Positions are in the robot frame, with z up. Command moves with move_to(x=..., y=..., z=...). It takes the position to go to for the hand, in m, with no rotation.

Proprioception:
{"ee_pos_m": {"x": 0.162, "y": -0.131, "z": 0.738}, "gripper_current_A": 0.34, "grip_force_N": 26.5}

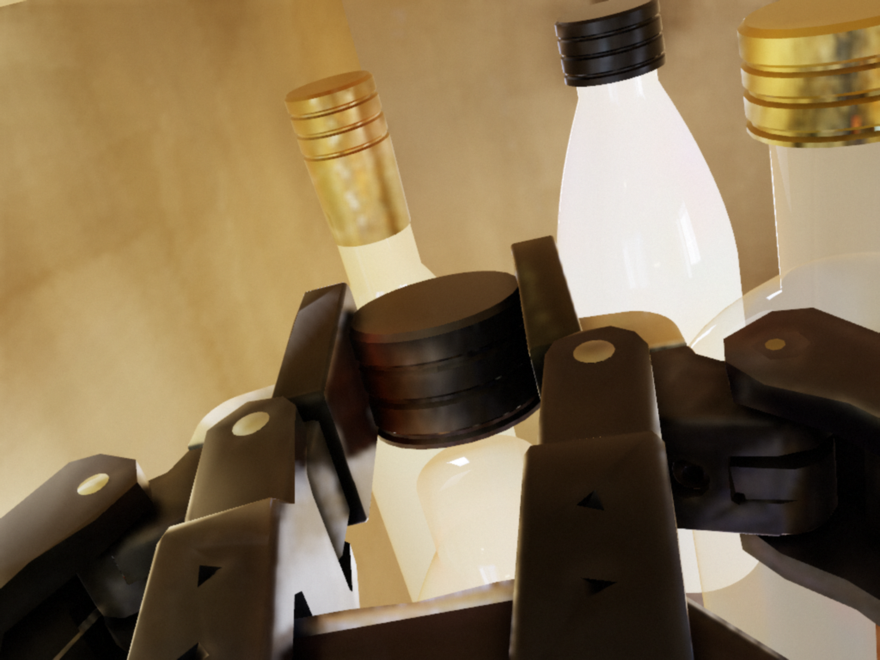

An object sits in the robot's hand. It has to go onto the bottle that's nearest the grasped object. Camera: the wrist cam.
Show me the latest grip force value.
26.5 N

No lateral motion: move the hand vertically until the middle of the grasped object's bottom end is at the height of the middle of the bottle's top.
move_to(x=0.162, y=-0.131, z=0.713)
